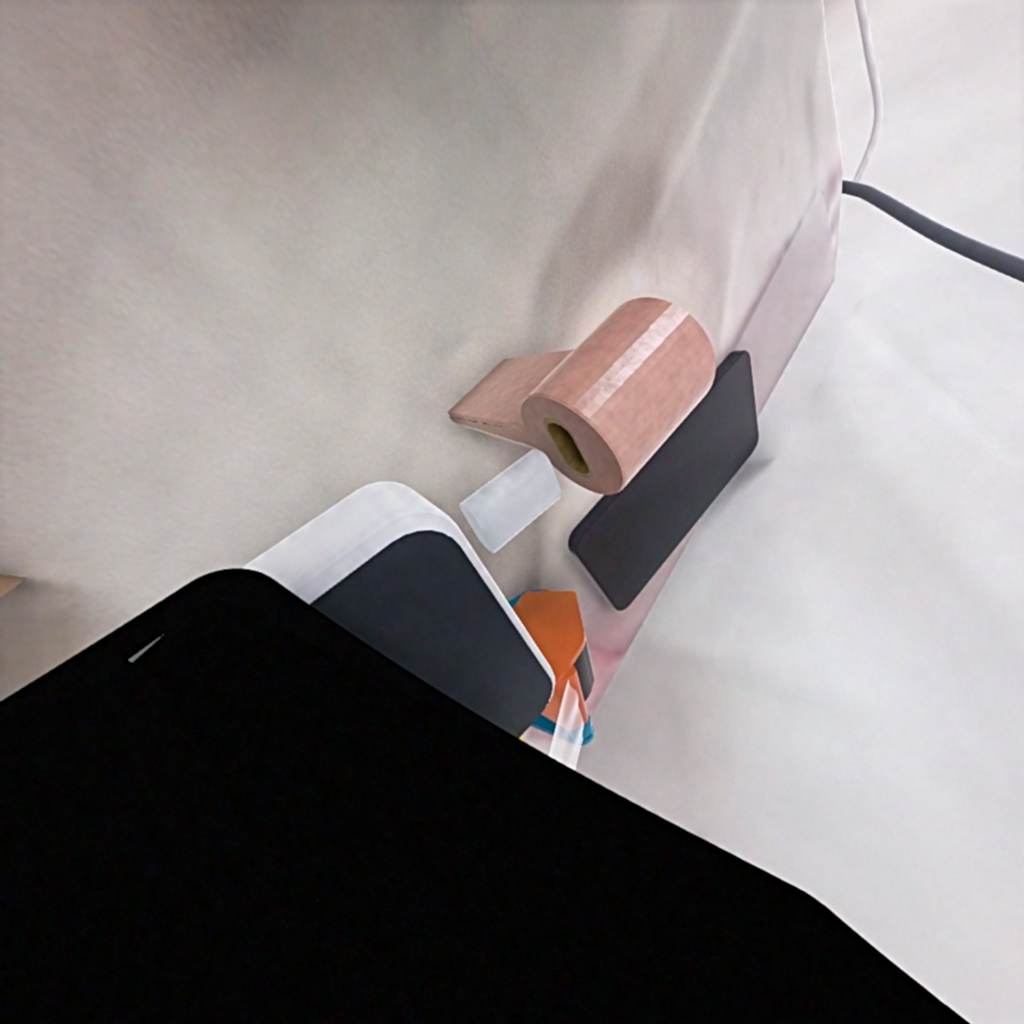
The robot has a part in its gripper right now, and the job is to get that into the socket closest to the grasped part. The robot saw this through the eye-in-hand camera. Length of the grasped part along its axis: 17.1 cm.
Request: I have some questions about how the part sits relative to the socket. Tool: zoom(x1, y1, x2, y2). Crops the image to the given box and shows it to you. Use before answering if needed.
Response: zoom(360, 420, 690, 750)
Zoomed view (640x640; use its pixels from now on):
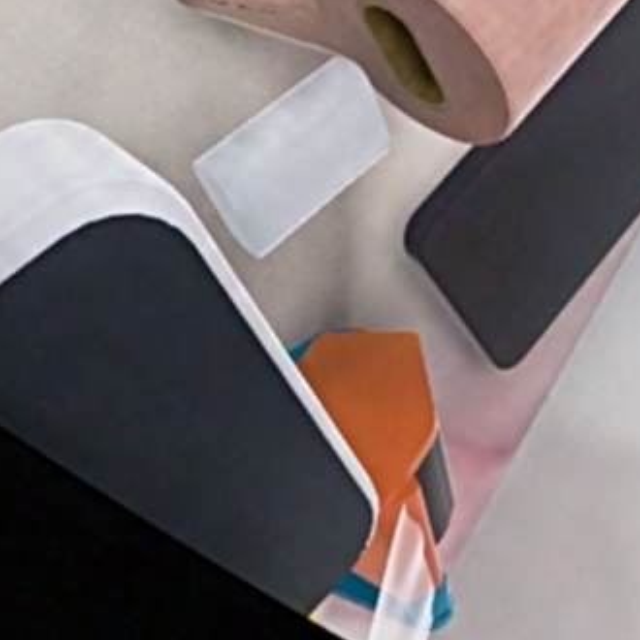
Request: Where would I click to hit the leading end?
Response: (362, 104)
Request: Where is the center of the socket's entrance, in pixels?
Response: (404, 57)
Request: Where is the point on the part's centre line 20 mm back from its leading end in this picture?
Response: (239, 204)
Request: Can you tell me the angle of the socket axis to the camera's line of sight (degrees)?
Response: 66
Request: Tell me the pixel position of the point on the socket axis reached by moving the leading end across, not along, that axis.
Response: (375, 86)
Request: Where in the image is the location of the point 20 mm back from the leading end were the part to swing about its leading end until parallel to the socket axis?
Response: (251, 222)
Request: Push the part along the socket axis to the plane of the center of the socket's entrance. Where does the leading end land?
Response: (388, 77)
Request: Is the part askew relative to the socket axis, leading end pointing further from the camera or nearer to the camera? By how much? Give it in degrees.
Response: 8° further
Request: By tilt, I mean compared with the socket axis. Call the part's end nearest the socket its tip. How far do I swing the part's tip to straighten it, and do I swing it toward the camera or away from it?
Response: 8°, toward the camera
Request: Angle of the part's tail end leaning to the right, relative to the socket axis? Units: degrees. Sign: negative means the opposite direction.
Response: -7
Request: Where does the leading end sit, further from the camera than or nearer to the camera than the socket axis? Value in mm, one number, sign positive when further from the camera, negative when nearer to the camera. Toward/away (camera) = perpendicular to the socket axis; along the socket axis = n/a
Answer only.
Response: 8
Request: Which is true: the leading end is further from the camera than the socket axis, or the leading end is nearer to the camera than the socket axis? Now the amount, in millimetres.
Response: 8 mm further
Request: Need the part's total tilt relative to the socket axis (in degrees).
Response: 10
